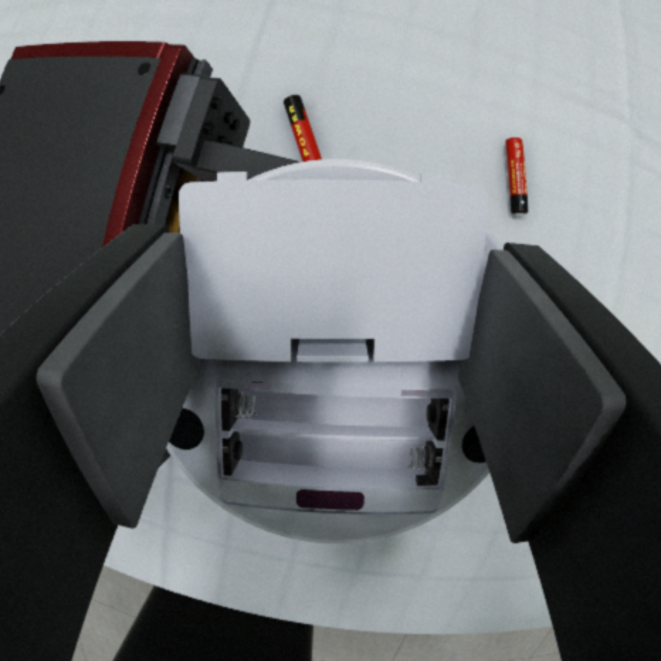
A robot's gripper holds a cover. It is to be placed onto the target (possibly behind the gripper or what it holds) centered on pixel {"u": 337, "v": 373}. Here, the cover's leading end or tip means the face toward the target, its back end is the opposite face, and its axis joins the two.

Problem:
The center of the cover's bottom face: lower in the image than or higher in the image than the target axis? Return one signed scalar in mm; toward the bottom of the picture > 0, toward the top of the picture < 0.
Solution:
-9
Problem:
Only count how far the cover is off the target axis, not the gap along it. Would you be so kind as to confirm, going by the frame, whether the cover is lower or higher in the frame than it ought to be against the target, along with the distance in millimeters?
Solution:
Higher, 9 mm
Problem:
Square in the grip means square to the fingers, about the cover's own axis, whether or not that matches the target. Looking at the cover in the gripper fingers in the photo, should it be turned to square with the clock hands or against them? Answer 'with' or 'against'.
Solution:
with
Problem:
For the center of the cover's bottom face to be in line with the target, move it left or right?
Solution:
right
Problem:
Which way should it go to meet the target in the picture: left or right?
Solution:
Right
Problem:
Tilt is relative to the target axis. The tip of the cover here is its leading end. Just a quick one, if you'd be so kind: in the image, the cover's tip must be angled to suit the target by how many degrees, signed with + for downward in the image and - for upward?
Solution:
+12°
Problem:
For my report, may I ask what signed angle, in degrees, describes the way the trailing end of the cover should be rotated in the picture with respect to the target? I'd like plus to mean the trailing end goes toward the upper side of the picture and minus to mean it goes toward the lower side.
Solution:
+12°
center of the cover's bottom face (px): [332, 330]
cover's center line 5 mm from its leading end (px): [332, 341]
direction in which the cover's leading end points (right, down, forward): [-0.01, -0.25, 0.97]
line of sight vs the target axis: 14°
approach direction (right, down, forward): [0.00, -0.03, 1.00]
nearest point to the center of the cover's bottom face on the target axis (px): [338, 379]
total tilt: 12°
